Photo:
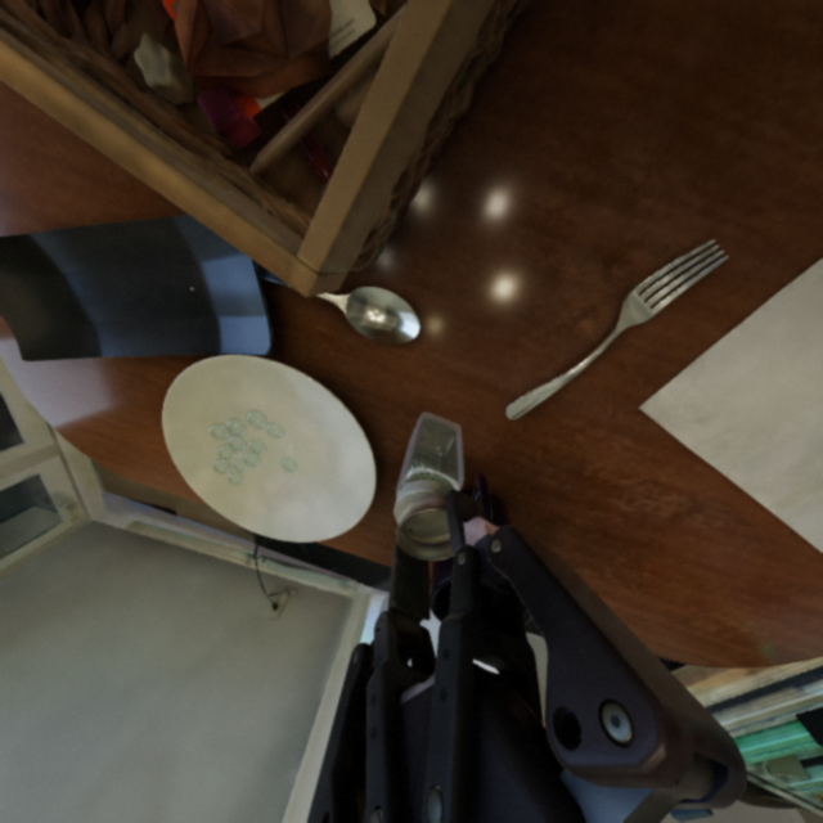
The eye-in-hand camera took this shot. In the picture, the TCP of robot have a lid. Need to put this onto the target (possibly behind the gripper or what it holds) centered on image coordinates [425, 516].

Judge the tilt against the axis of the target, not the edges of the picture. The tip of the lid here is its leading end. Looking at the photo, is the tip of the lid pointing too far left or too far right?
It's pointing too far left.
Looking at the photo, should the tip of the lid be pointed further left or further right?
It should be pointed further right.
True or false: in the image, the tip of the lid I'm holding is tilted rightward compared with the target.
False
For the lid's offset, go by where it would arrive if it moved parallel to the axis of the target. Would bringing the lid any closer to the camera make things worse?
Yes
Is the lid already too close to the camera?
Yes
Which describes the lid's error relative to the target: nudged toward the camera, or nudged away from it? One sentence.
It's nudged toward the camera.
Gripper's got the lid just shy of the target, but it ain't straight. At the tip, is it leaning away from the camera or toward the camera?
Toward
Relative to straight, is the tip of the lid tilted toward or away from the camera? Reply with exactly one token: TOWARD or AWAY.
TOWARD
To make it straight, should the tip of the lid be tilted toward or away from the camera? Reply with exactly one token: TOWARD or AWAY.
AWAY
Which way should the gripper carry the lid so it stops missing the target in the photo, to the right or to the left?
It should carry it to the left.
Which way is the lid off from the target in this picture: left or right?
right
